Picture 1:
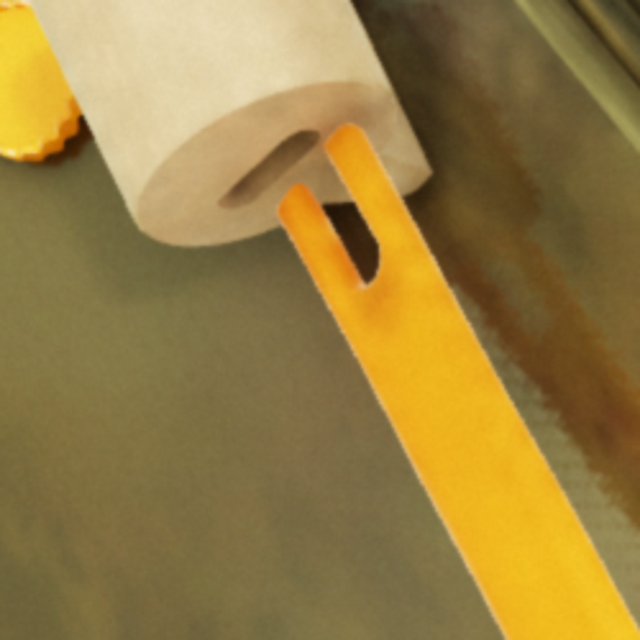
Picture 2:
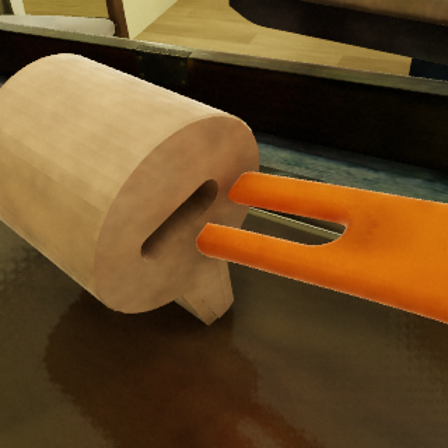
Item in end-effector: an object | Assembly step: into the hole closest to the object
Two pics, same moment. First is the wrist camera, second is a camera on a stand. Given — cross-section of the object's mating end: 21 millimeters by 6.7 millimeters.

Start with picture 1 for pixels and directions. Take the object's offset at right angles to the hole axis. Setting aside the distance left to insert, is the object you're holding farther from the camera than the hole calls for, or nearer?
Nearer
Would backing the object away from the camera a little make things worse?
No
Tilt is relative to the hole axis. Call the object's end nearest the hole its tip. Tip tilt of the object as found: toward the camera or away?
As found, the tip is tilted 15° away from the camera.
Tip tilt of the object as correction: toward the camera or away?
As correction, the tip should be tilted 15° toward the camera.
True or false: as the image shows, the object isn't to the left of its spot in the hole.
True
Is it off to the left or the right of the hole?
right
